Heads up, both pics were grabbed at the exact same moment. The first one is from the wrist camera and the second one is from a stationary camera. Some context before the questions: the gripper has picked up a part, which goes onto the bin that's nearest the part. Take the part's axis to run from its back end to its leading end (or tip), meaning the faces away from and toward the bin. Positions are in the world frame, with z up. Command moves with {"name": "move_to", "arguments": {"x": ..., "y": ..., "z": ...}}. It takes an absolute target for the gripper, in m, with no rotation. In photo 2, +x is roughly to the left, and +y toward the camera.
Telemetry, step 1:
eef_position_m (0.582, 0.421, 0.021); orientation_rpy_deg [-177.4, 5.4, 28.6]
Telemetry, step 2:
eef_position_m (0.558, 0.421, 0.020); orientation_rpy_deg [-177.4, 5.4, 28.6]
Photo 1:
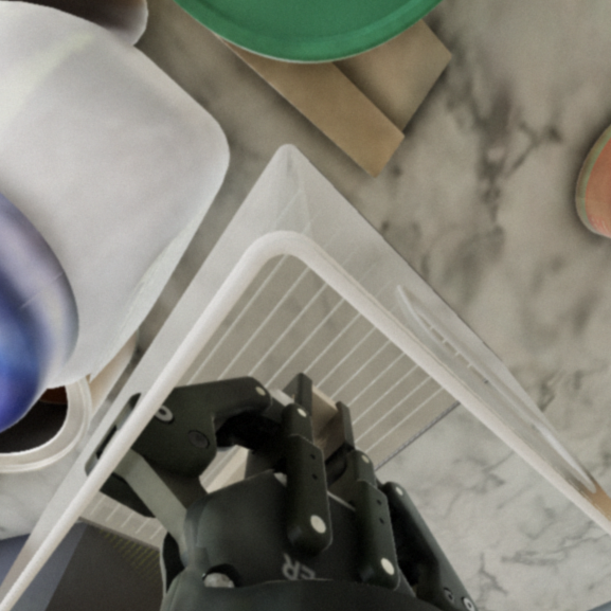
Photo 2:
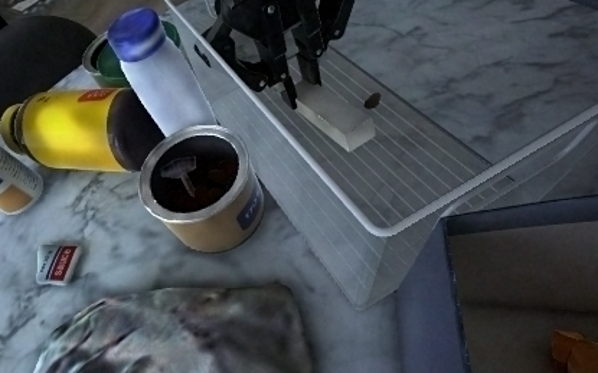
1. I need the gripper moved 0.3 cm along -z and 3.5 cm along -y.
{"name": "move_to", "arguments": {"x": 0.558, "y": 0.386, "z": 0.017}}

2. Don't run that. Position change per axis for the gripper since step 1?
(-0.024, 0.000, -0.001)
